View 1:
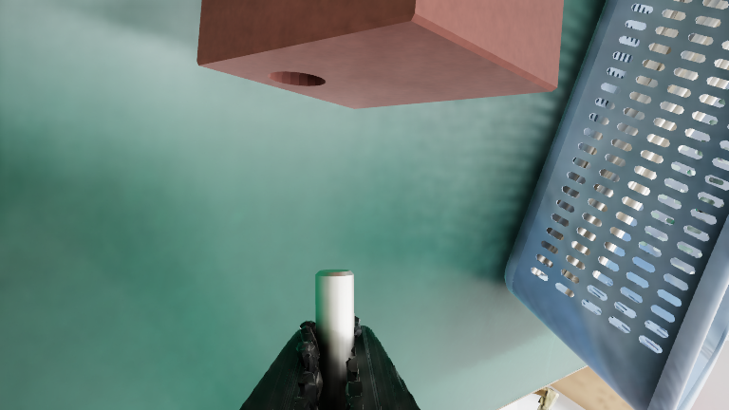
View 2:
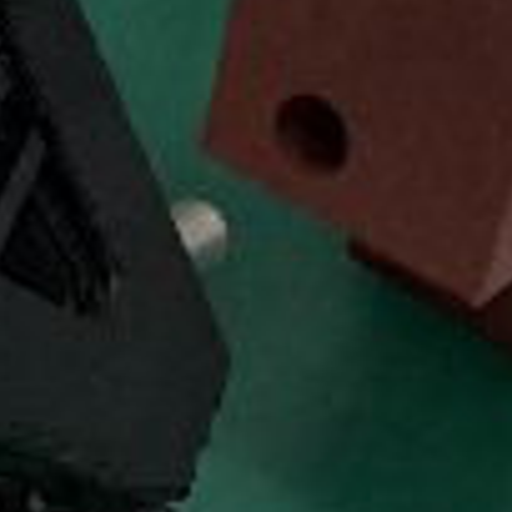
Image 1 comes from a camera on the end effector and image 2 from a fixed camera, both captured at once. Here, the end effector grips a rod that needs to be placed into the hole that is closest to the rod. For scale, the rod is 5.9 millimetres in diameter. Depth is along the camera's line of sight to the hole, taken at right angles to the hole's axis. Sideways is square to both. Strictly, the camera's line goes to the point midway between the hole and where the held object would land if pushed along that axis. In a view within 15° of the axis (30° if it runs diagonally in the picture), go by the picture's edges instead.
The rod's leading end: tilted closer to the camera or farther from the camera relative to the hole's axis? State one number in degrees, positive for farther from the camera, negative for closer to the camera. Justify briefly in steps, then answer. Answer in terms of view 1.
Leading end at (334, 270)
20 mm back along its center line: (335, 399)
If it were straight, that would be at (324, 399)
The difference has a component of 0.5 px closer to the camera
At about 2.12 px/mm, that's 0.5 / 2.12 = 0.2 mm
Its back end leans asin(0.2 / 20) = 1° that way, so its leading end points farther from the camera
=> 1

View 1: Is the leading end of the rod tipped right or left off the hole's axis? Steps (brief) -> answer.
Leading end at (334, 270)
20 mm back along its center line: (335, 399)
If it were straight, that would be at (324, 399)
The difference has a component of 10.9 px right
At about 6.44 px/mm, that's 10.9 / 6.44 = 1.7 mm
Its back end leans asin(1.7 / 20) = 5° that way, so its leading end points left
=> left

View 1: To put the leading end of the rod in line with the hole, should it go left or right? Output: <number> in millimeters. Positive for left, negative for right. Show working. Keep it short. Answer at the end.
Leading end at (334, 270), hole at (296, 79)
Gap along the axis ≈ 28.9 mm
Pushed straight in, it lands at (349, 86)
Its miss has a component of 52.7 px right
Scale that way ≈ 6.5 px/mm
Offset = 52.7 / 6.5 = 8.1 mm
=> 8.1

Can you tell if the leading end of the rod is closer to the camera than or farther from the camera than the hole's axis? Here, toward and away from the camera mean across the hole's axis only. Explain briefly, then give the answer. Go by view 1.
View 1: leading end at (334, 270), hole at (296, 79)
View 2: leading end at (200, 232), hole at (310, 136)
Let g be the gap along the axis, d the offset away from view 1's camera, and s the offset to the right in view 1
s ≈ 8.1 mm
In view 1 it looks 28.4 mm out along the axis: 0.98 g + 0.22 d - 0.01 s = 28.4
In view 2 it looks 2.6 mm across the axis (down is positive): 0.99 d + 0.12 s = 2.6
Solving: g = 28.7 mm, d = 1.6 mm
=> farther

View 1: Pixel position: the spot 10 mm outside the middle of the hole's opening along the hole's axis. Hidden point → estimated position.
(291, 144)

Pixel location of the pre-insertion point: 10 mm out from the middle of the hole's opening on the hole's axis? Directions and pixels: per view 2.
(252, 168)

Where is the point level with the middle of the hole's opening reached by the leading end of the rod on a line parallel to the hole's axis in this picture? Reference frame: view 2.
(380, 129)
